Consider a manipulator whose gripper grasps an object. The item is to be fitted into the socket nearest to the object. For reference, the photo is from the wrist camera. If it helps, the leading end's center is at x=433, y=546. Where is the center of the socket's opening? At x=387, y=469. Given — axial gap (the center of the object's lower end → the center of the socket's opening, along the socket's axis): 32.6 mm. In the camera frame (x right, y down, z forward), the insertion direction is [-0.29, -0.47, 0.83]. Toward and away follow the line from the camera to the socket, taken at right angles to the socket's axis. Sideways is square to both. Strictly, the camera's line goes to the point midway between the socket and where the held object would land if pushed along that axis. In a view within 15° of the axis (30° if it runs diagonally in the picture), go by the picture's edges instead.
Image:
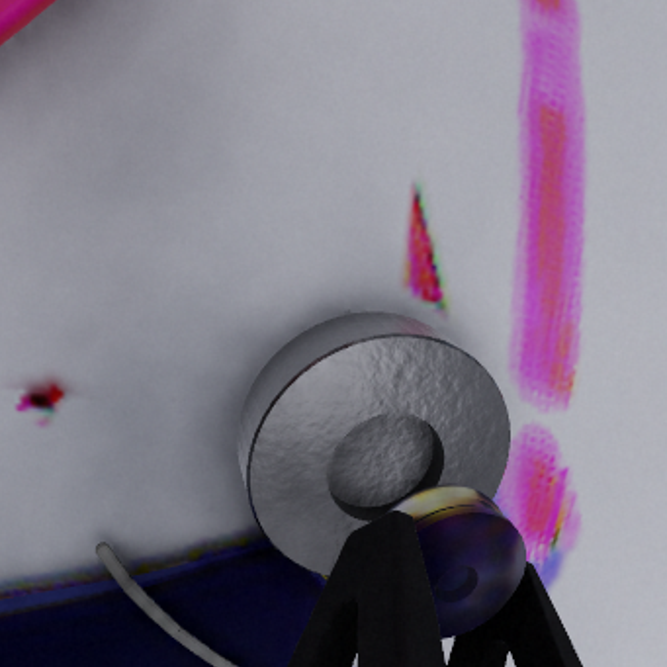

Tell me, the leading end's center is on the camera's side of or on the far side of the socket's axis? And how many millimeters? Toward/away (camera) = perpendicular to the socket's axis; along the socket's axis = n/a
2.5 mm to the camera's side
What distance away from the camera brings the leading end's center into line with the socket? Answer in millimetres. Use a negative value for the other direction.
2.5
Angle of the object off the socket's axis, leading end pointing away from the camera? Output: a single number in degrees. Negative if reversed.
1
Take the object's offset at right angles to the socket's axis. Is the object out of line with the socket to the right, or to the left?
left
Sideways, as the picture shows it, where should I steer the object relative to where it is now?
Further right
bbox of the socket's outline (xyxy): [327, 413, 444, 521]
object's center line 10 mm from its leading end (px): x=453, y=579
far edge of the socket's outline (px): x=413, y=509
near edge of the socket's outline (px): x=357, y=425
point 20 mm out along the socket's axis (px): x=418, y=516
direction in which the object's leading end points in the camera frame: [-0.26, -0.47, 0.84]
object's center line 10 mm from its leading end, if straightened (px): x=455, y=579
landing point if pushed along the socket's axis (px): x=379, y=464
